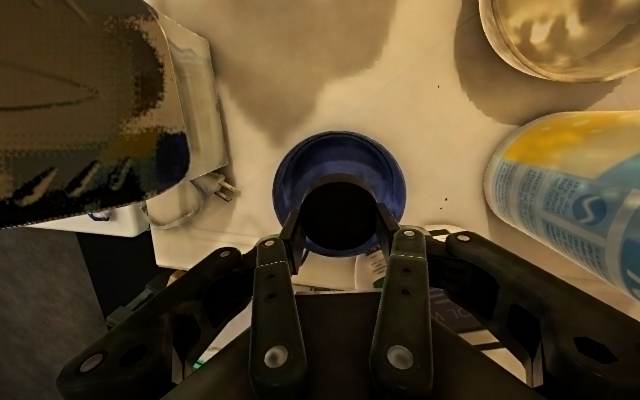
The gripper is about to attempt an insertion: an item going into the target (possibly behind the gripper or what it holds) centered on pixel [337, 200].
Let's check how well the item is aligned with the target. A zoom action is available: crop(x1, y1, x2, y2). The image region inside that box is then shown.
crop(230, 30, 520, 320)
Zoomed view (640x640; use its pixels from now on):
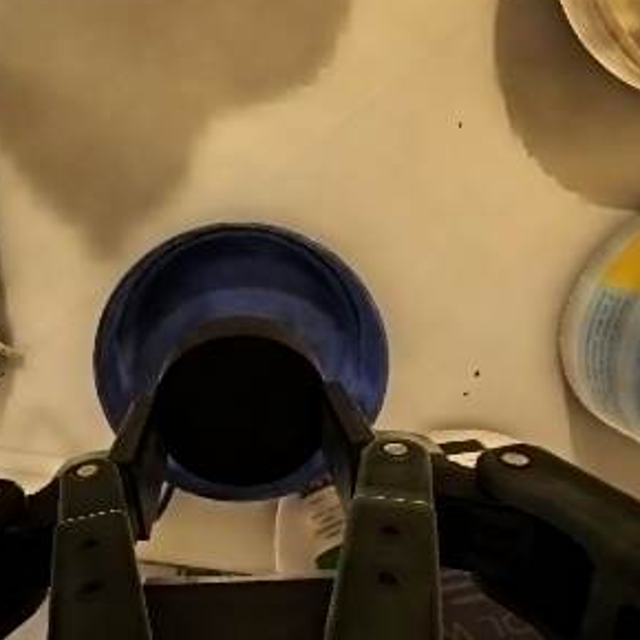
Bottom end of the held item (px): [240, 391]
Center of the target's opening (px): [237, 375]
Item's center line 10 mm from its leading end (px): [240, 408]
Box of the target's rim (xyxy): [97, 227, 383, 498]
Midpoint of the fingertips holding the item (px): [241, 417]
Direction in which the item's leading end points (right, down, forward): [0.07, -0.45, 0.89]
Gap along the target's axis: 30 mm
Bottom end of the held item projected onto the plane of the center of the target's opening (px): [240, 361]

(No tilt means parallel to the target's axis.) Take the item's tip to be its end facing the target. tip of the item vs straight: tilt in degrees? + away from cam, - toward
-8°

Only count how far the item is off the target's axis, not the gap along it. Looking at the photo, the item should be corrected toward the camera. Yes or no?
No

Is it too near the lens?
Yes

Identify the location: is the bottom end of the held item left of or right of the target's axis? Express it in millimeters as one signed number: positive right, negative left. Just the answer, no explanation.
1
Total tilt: 8°
